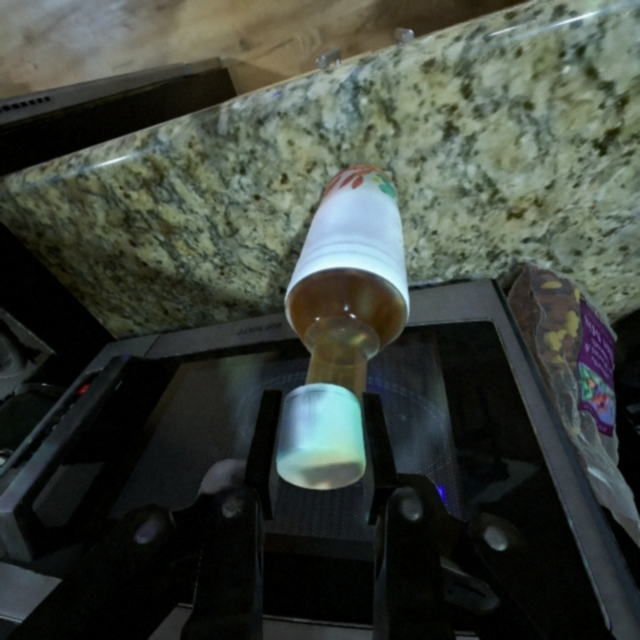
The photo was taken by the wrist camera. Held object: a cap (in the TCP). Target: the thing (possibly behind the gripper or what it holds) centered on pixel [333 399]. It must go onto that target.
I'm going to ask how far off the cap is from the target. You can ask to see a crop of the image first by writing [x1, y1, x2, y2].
[230, 350, 410, 530]
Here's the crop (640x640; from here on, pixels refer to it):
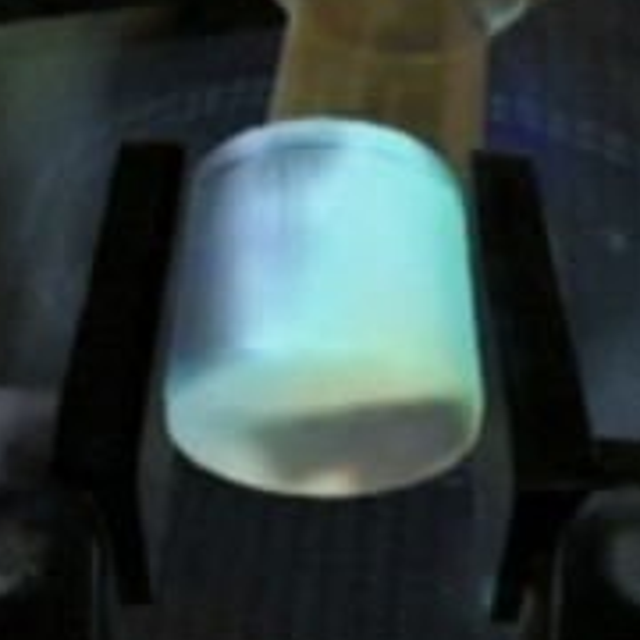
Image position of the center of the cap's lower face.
(324, 207)
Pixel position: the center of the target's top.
(367, 175)
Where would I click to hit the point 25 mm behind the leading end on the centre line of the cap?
(320, 439)
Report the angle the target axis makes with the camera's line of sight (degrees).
58 degrees
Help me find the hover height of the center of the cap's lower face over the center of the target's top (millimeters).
4.9 mm
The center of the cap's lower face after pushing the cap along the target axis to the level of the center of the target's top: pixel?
(330, 168)
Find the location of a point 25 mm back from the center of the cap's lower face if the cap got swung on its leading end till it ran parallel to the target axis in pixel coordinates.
(288, 444)
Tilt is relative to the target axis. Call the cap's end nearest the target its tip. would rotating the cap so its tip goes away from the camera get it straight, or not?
no
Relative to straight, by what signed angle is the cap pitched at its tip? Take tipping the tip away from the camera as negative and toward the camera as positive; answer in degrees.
-4°
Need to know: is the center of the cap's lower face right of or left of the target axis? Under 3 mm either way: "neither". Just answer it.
left
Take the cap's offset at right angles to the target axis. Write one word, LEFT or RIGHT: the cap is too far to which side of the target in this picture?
LEFT
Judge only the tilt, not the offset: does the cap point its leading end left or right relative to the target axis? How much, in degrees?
left, 7 degrees
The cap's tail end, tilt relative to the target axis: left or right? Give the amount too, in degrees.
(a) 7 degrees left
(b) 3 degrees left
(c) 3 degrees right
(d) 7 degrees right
d
